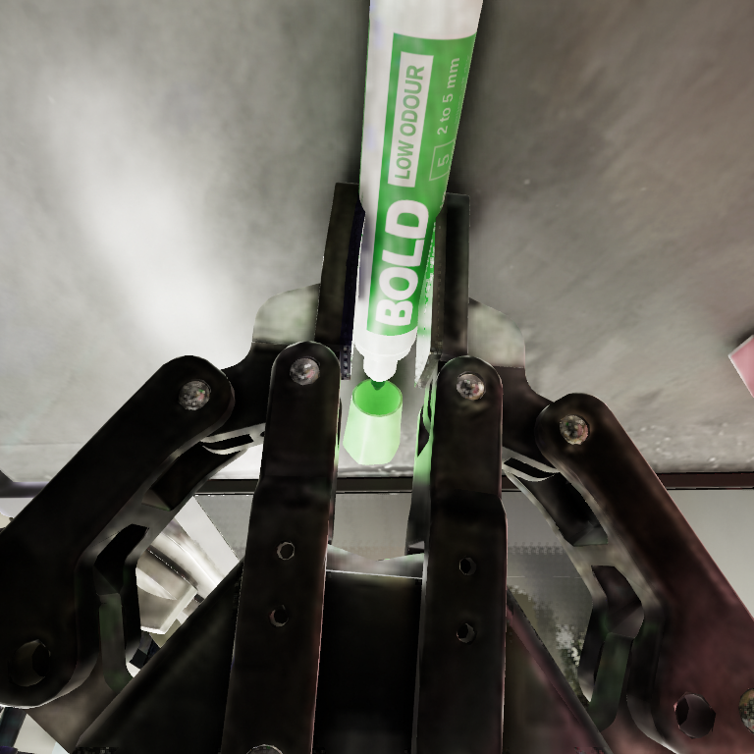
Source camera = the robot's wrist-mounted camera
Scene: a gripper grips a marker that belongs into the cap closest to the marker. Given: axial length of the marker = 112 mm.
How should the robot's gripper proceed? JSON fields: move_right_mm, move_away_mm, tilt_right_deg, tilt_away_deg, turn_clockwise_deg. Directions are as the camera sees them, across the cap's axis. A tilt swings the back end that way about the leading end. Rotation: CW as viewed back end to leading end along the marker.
{"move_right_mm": 0.4, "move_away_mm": -1.9, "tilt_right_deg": 0, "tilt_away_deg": 0, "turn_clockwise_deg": 0}
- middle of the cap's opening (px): [377, 397]
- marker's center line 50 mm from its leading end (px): [395, 244]
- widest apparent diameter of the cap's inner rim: 46 px
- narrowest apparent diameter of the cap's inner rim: 35 px
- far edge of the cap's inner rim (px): [379, 380]
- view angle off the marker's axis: 41.1°
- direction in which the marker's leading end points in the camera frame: [-0.08, 0.67, 0.74]
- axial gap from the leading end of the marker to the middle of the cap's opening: 2 mm
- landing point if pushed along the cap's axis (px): [376, 392]
